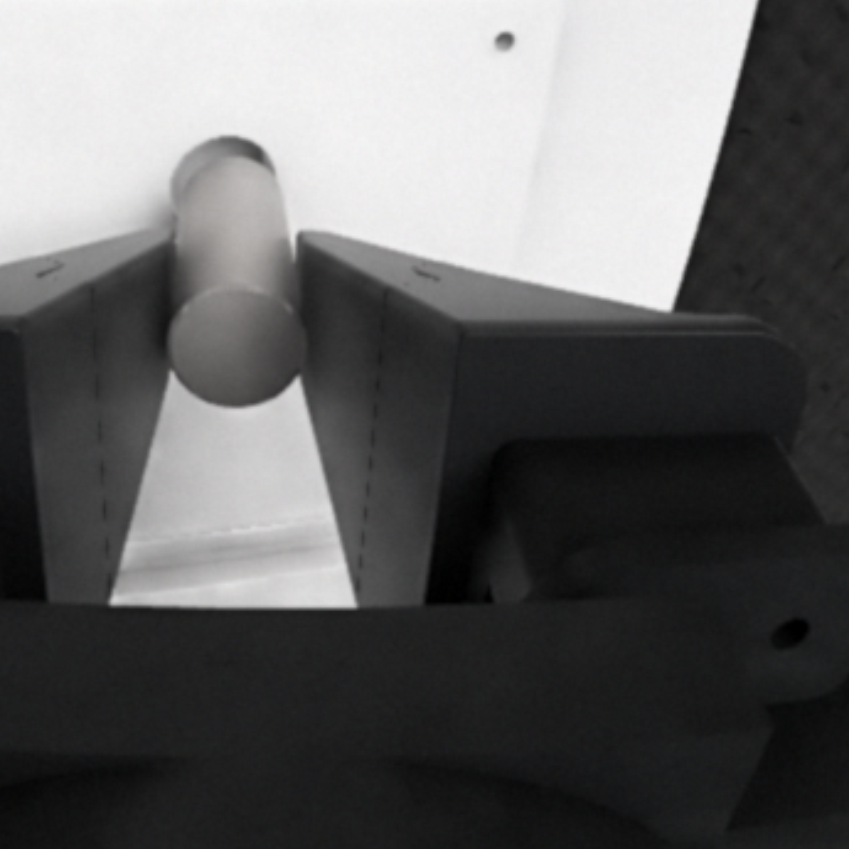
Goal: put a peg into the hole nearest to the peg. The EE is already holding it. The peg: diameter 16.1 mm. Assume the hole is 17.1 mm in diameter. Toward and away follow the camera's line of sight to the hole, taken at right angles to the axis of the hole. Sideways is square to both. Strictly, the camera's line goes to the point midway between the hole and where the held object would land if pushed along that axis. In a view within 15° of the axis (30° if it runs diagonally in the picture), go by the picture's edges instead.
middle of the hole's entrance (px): (223, 186)
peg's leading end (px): (232, 205)
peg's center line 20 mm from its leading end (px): (234, 254)
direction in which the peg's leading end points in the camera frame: [0.01, -0.37, 0.93]
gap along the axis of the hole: 5 mm
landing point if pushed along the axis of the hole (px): (224, 189)
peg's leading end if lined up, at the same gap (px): (231, 202)
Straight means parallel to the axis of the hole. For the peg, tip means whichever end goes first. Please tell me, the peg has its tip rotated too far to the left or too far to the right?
Too far to the right.
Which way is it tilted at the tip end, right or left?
right
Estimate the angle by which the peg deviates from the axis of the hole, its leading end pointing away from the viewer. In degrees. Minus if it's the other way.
15.1
